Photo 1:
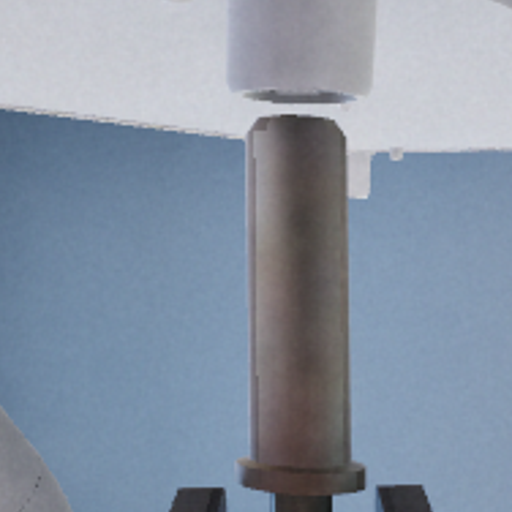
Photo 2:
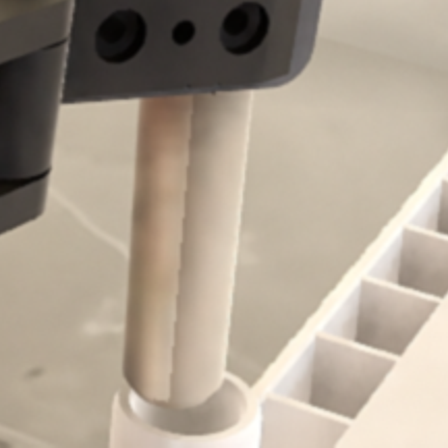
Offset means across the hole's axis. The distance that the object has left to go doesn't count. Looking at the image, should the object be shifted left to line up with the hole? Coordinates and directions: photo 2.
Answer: No

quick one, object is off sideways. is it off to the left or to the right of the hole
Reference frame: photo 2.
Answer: to the left

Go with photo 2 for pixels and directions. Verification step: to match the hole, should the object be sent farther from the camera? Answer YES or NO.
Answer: YES

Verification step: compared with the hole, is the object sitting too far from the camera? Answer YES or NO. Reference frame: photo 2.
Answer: NO
